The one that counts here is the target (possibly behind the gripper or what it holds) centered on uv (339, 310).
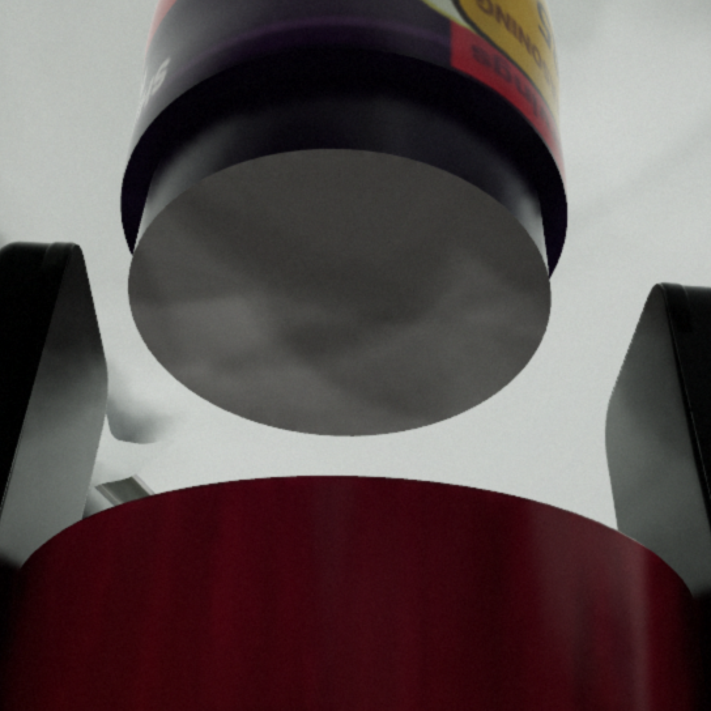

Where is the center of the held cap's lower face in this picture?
[354, 626]

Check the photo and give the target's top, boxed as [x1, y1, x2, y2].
[128, 152, 548, 434]

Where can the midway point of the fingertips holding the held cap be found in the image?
[367, 305]

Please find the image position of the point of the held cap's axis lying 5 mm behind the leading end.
[352, 694]

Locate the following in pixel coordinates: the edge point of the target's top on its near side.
[345, 148]

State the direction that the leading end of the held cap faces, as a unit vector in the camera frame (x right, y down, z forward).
[0.02, -0.77, 0.64]

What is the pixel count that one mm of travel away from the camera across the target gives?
6.7

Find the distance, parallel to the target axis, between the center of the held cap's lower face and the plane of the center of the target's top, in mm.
34.6 mm

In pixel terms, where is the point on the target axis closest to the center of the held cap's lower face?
[321, 641]

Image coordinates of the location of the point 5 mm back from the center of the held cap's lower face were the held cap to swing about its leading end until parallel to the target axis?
[352, 691]

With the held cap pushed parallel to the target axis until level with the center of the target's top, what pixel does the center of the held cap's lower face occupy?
[365, 293]

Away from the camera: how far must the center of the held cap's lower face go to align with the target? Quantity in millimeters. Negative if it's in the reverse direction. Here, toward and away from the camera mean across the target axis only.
2.7

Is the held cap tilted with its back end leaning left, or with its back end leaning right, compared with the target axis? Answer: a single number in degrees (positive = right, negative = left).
-0.2

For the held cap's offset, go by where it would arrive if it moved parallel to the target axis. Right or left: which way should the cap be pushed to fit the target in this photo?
It should be pushed to the left.

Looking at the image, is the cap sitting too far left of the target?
No

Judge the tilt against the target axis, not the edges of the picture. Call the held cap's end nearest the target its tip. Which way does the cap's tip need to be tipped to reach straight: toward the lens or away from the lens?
Away from the lens, by 7.4°.
